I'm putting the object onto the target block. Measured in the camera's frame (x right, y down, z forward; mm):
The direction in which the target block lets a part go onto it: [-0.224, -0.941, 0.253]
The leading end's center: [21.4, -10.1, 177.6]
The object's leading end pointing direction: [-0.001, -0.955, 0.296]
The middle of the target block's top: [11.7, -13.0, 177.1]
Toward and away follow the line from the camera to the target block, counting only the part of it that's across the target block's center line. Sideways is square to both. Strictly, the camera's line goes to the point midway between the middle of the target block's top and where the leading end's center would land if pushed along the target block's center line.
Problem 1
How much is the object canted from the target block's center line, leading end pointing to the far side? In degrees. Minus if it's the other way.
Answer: 4

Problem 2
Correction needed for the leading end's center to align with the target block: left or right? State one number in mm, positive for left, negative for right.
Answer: 8.5

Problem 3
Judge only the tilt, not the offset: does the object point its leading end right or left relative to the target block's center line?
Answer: Right

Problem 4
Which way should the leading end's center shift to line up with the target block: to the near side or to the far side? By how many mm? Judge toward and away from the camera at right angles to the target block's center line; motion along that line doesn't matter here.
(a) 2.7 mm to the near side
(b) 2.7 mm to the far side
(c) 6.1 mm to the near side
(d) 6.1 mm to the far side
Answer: a
